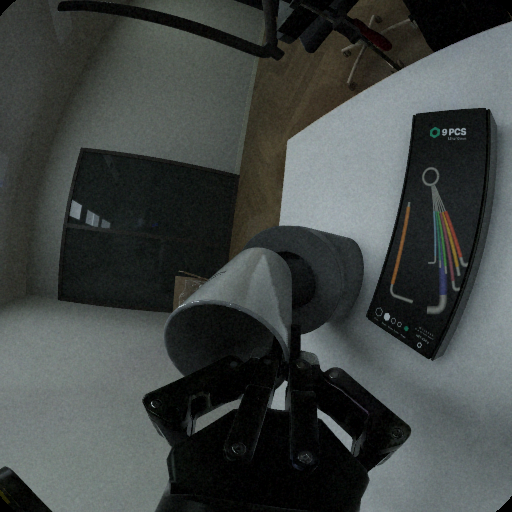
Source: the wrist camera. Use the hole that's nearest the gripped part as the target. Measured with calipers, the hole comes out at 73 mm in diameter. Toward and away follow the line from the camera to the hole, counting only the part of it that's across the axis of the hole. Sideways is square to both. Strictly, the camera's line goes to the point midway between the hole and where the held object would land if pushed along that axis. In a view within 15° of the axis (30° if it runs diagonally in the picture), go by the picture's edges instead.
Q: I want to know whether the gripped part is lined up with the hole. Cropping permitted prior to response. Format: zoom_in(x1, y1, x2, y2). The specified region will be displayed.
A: zoom_in(150, 140, 380, 370)
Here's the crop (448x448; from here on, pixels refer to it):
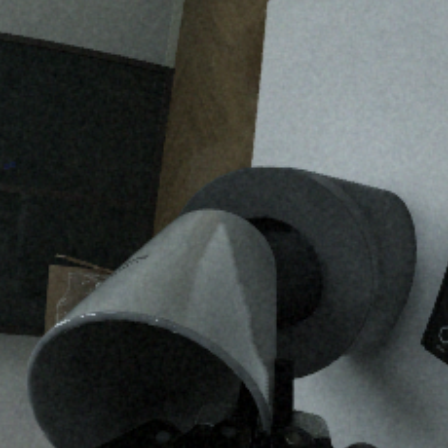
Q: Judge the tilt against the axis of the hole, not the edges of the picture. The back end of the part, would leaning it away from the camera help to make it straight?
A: Yes
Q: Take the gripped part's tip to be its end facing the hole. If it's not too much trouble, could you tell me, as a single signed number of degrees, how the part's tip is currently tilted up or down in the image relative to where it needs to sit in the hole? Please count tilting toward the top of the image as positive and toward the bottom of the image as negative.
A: +16.9°
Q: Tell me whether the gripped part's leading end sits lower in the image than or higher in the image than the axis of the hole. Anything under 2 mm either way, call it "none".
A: Higher
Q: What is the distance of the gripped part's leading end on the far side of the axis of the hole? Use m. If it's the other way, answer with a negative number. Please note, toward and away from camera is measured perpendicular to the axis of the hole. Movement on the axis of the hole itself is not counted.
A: 0.0126
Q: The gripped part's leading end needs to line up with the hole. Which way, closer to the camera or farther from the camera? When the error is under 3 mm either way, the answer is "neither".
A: Closer
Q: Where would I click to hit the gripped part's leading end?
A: (212, 269)
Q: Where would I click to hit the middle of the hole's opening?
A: (261, 278)
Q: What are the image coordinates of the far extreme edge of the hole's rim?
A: (213, 305)
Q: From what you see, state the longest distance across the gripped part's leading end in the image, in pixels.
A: 126 px
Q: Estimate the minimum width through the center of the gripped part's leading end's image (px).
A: 113 px
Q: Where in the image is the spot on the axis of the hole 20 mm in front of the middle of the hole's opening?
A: (250, 286)
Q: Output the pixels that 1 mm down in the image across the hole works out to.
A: 1.7
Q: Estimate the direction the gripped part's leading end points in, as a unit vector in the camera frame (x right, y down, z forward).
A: [0.19, -0.32, 0.93]
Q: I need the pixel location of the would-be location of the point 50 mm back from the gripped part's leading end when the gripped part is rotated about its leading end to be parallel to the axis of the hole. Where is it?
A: (168, 290)
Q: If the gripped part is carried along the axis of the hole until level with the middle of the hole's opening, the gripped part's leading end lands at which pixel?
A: (229, 261)
